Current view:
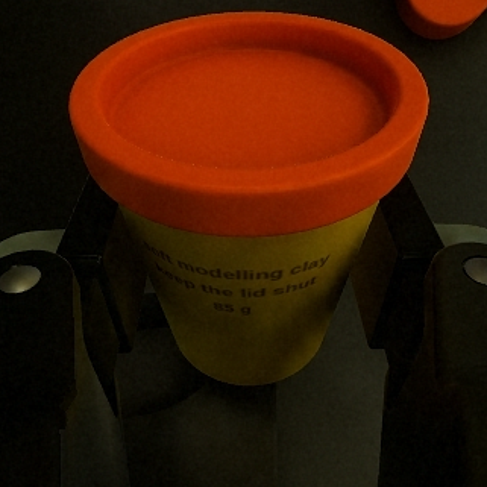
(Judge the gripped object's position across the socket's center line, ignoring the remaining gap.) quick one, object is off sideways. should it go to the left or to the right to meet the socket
to the left
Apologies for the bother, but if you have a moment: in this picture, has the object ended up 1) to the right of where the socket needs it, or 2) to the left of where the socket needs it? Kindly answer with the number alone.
1
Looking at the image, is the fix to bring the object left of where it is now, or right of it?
The fix is to bring it left.
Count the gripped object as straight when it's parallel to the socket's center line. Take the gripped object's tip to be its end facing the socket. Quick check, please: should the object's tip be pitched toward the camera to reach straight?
Yes
